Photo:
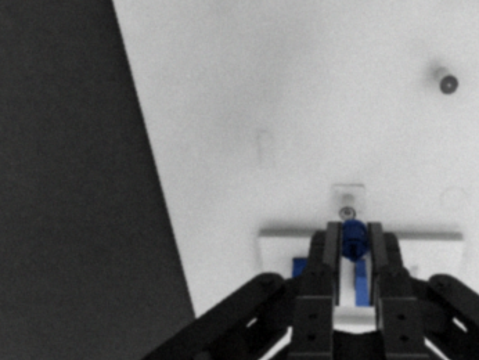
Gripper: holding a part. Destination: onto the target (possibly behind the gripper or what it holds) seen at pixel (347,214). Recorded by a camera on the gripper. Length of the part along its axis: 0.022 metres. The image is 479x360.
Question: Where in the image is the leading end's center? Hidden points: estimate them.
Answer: (353, 230)
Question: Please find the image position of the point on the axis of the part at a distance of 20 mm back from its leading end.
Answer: (353, 256)
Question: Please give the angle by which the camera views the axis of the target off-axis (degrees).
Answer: 29°
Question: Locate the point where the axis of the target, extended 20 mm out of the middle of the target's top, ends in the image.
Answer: (346, 235)
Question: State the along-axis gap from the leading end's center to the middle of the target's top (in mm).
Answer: 11.3 mm
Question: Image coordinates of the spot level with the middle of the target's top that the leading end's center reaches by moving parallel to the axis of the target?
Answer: (353, 219)
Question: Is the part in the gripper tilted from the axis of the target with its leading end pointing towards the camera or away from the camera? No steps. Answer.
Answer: towards
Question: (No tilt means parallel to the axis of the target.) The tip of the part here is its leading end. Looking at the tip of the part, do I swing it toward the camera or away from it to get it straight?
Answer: Away
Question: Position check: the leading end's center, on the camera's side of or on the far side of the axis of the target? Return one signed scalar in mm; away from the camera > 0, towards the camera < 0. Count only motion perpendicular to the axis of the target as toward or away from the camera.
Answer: 2.5
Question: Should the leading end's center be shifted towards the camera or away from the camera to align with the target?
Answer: towards
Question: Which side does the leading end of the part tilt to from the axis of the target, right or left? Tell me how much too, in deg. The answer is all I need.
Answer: left, 1°
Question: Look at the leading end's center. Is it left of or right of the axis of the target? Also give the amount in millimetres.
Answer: right, 3.0 mm
